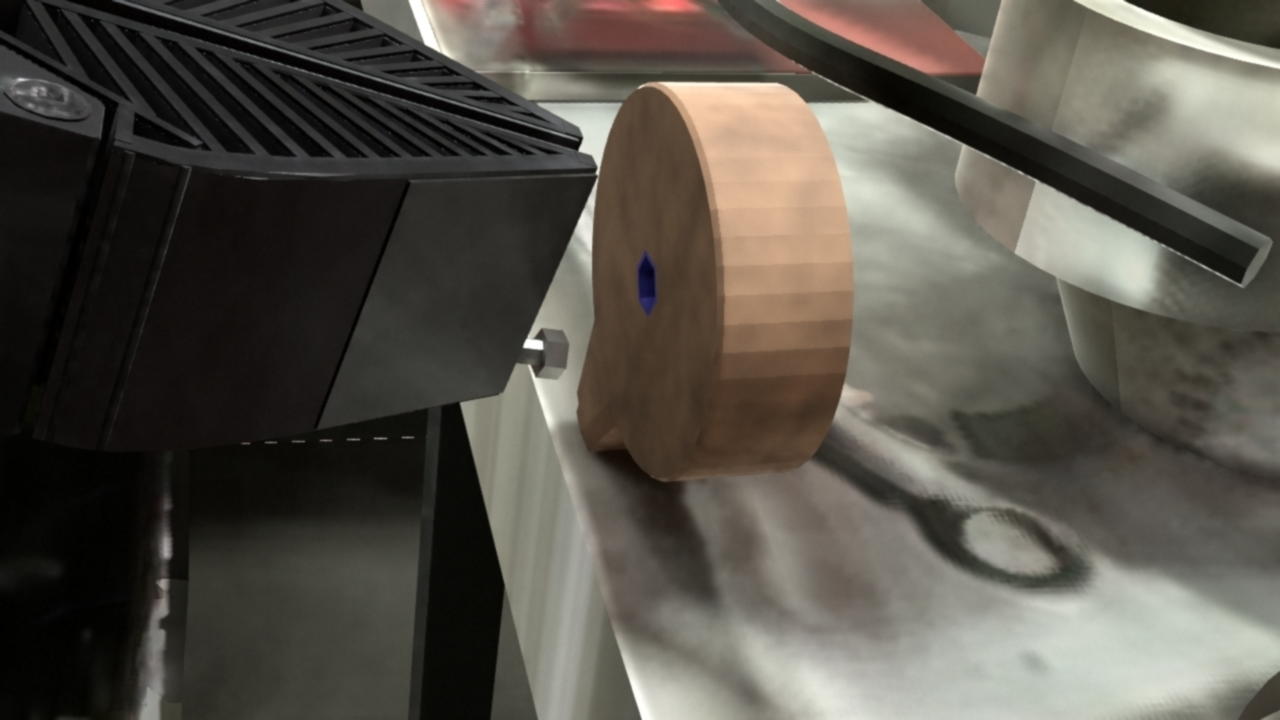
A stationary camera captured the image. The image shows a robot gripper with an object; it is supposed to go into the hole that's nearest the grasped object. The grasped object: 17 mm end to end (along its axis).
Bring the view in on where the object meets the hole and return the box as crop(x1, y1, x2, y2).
crop(460, 170, 790, 500)
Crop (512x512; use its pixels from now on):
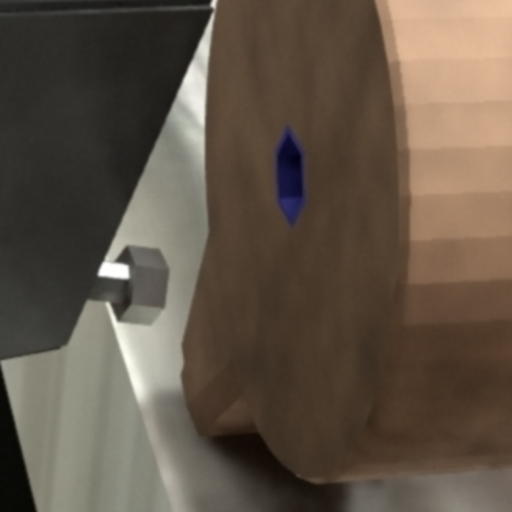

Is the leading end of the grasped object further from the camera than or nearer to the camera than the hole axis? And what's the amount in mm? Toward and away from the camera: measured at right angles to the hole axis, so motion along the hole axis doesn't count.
nearer, 6 mm
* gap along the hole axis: 12 mm

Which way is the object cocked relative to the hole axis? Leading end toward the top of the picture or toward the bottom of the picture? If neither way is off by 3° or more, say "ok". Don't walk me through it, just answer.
down

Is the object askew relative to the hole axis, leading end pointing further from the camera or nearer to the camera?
further

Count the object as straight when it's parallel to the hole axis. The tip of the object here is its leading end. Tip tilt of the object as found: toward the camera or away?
As found, the tip is tilted 6° away from the camera.
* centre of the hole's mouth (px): x=290, y=176
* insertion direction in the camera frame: [0.95, -0.05, 0.31]
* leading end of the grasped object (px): x=155, y=287
